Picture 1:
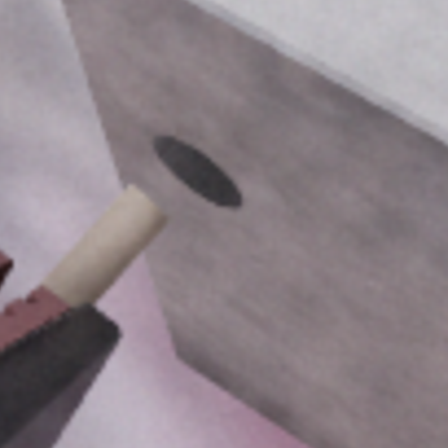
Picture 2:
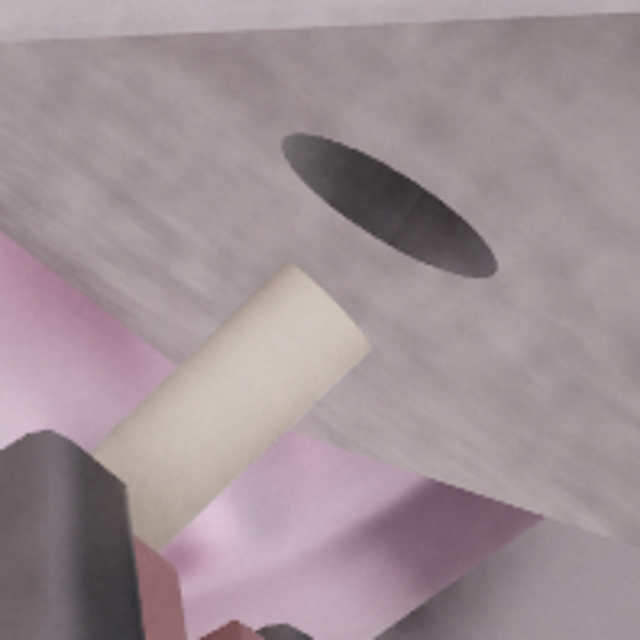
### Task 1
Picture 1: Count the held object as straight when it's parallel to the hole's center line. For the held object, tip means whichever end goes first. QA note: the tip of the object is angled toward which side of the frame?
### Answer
Right

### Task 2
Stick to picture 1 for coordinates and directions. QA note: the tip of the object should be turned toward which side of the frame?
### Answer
Left

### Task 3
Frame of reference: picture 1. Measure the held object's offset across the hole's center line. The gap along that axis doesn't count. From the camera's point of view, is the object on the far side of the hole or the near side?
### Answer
The near side

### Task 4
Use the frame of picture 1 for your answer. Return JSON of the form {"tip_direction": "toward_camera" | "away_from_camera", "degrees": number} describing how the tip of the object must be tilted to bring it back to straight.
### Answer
{"tip_direction": "away_from_camera", "degrees": 13.1}

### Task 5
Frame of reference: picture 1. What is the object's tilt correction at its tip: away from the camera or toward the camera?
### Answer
The tip needs 13.1° away from the camera.

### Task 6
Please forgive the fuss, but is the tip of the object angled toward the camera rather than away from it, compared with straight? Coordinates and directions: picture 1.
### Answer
Yes

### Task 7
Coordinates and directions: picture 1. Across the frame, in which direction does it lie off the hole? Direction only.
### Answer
left

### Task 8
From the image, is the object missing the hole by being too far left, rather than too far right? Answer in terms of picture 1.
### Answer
Yes

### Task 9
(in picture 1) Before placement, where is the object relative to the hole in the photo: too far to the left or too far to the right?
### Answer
It's too far to the left.
